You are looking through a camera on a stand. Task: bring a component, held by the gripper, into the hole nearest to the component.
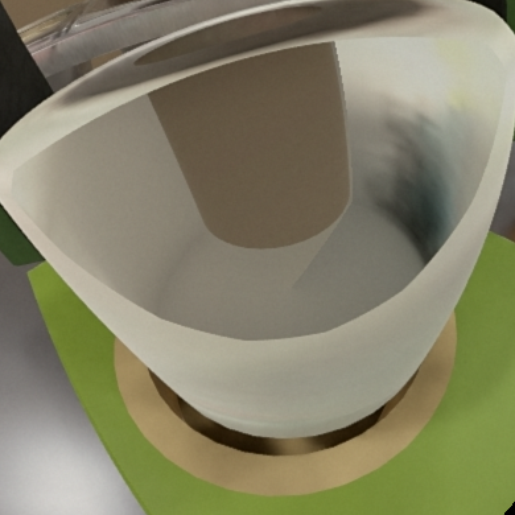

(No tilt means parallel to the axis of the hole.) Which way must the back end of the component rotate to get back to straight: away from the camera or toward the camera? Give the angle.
Away from the camera, 4°

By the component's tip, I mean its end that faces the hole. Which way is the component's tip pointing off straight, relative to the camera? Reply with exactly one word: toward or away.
away

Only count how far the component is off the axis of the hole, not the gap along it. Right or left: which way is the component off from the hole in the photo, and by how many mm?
Right, 1.2 mm

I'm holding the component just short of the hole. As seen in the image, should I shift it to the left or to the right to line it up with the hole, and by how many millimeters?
To the left, 1.2 mm

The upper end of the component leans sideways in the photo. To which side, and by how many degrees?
Left, 5°
